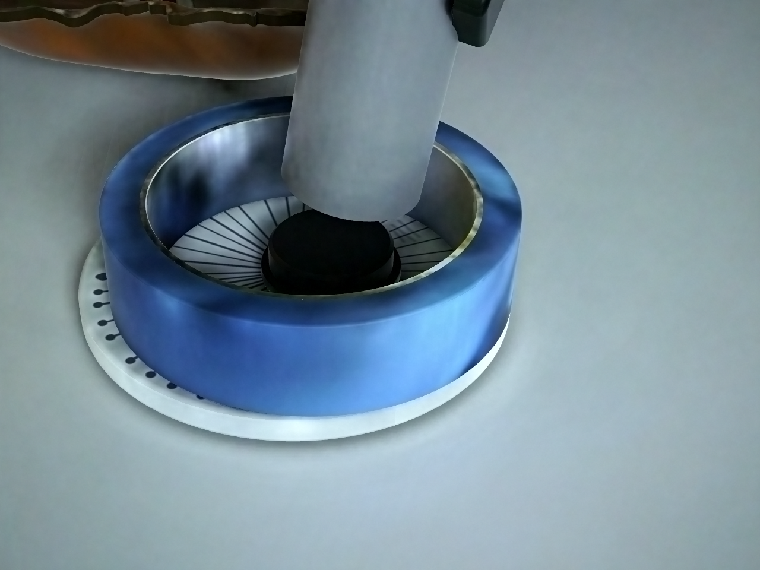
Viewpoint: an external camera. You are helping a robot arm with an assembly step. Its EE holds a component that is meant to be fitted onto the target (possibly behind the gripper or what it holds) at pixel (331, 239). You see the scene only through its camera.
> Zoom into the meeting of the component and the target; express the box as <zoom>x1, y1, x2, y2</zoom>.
<zoom>130, 0, 550, 420</zoom>
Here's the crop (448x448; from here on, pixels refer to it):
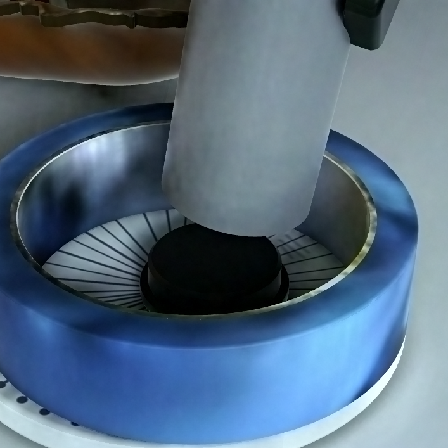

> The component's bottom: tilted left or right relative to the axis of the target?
Left

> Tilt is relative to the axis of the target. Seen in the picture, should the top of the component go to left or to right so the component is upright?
left

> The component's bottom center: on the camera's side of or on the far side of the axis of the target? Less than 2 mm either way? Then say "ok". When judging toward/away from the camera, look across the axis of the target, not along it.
Camera's side

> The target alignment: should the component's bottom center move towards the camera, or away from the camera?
Away

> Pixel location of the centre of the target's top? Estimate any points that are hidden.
(214, 256)

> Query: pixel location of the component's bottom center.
(236, 192)

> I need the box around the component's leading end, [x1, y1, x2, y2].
[161, 151, 310, 236]

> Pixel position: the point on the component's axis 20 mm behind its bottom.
(253, 108)

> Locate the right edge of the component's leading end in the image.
(310, 203)

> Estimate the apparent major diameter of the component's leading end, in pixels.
151

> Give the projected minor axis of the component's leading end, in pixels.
80

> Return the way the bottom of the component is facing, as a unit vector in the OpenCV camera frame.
[-0.19, 0.78, 0.60]

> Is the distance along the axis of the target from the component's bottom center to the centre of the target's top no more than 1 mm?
No

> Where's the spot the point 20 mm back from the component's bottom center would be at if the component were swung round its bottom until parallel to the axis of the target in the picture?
(238, 106)
